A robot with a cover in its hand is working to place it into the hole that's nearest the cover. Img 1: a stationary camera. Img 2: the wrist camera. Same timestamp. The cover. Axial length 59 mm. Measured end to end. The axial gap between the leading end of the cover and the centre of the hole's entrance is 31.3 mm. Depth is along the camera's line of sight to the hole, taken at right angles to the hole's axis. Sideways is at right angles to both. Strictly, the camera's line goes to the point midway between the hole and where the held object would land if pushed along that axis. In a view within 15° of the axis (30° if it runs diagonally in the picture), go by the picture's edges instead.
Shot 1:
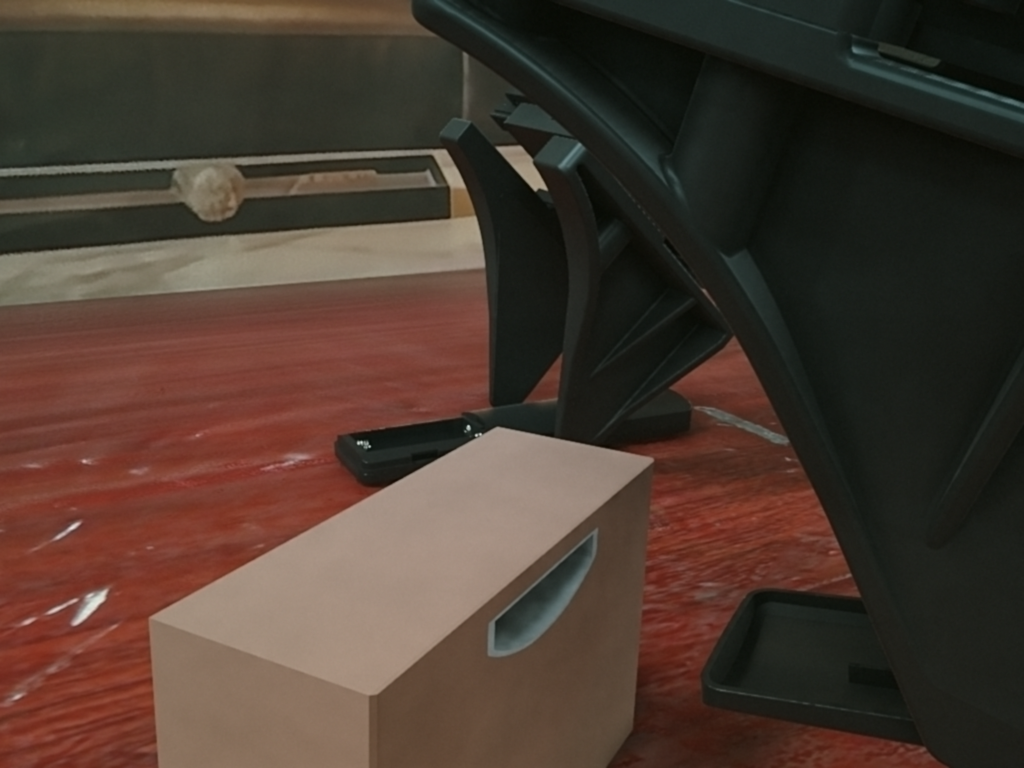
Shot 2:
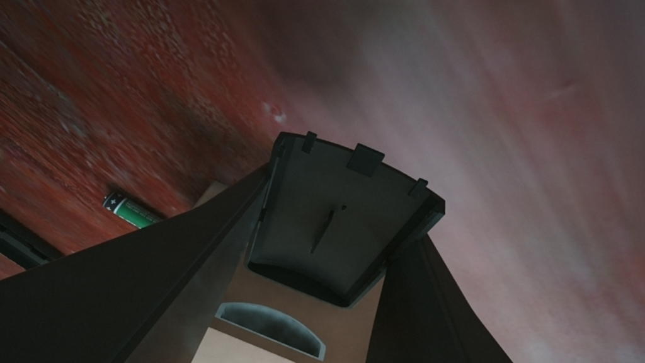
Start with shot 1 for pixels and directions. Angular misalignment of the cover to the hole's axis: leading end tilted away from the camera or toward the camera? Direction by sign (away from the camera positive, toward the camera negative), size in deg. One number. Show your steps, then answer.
If it were straight, the cover would be seen about 79° from end-on
It's seen about 76° from end-on
Its back end leans 79 - 76 = 3° toward the camera, so its leading end points away from the camera
Answer: 3

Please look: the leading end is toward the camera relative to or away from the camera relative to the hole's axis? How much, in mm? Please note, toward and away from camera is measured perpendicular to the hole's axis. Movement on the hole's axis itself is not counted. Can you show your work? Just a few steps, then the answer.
Shot 1: leading end at [723, 651], hole at [547, 600]
Shot 2: leading end at [298, 280], hole at [274, 324]
Let g be the gap along the axis, d the offset away from shot 1's camera, and s the offset downward in shot 1
s ≈ 0.3 mm
In shot 1 it looks 29.3 mm out along the axis: 0.93 g + 0.36 d = 29.3
In shot 2 it looks -0.3 mm across the axis (right is positive): -0.94 d + 0.34 s = -0.3
Solving: g = 31.3 mm, d = 0.4 mm
Answer: 0.4 mm away

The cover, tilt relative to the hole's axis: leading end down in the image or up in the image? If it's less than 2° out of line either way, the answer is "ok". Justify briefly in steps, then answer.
Leading end at [723, 651]
20 mm back along its center line: [854, 670]
If it were straight, that would be at [852, 687]
The difference has a component of 16.7 px up in the image
At about 6.73 px/mm, that's 16.7 / 6.73 = 2.5 mm
Its back end leans asin(2.5 / 20) = 7° that way, so its leading end points down in the image
Answer: Down
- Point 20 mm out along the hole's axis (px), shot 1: [656, 630]
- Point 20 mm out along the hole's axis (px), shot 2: [289, 299]
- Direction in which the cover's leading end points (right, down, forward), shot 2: [-0.29, 0.63, 0.73]
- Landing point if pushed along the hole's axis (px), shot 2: [274, 323]
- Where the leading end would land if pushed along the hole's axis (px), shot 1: [548, 602]
